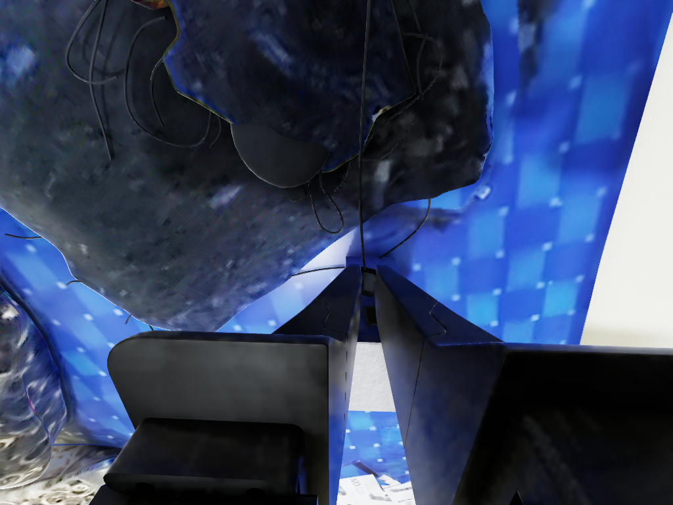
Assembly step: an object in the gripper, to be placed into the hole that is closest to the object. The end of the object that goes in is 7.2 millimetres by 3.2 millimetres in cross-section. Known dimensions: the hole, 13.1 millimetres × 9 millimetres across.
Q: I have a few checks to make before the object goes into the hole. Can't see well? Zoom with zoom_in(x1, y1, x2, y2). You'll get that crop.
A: zoom_in(300, 230, 430, 360)
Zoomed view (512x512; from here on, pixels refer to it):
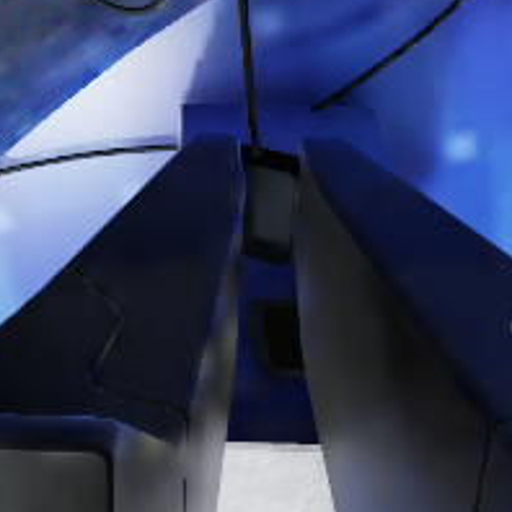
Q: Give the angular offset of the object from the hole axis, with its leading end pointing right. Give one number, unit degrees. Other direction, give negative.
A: 0
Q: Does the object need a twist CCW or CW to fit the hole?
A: It needs a 23° twist CCW.
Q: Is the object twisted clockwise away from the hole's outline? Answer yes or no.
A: Yes
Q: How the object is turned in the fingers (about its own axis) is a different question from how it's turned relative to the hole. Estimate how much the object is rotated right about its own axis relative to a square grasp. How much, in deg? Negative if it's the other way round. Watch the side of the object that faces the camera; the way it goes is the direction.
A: -22
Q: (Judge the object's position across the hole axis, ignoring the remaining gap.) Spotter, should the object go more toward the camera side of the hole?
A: Yes
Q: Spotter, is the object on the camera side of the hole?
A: No
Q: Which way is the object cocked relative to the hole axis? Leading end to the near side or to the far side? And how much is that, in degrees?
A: Near side, 1°
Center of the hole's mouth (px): (331,338)
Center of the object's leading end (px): (259,252)
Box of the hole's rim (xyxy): [264, 306, 404, 372]
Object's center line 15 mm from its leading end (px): (268,121)
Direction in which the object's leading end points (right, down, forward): [-0.01, 0.88, 0.47]
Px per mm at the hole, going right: 10.5
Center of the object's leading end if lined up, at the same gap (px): (336,294)
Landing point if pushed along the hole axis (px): (256,294)
